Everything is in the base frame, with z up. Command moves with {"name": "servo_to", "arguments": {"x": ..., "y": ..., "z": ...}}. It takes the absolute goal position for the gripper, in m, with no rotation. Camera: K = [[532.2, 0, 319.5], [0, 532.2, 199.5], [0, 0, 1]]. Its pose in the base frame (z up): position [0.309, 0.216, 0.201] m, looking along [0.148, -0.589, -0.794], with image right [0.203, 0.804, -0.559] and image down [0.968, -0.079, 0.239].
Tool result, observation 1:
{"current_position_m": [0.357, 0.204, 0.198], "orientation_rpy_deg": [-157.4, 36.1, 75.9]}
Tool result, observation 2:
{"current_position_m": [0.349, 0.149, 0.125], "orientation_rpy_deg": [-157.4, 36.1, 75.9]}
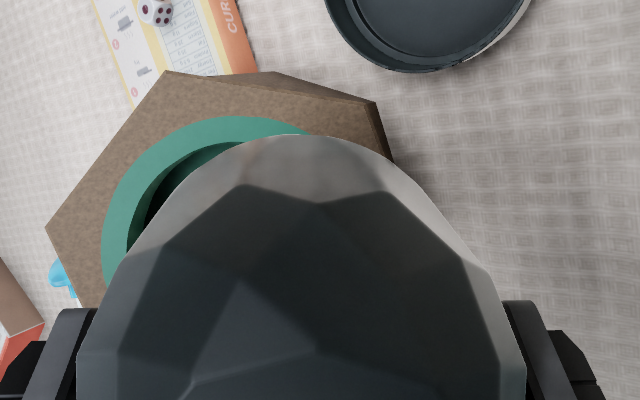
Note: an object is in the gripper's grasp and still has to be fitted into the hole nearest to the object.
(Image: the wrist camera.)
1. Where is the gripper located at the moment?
[0.349, 0.149, 0.125]

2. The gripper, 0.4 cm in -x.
{"name": "servo_to", "arguments": {"x": 0.345, "y": 0.149, "z": 0.125}}
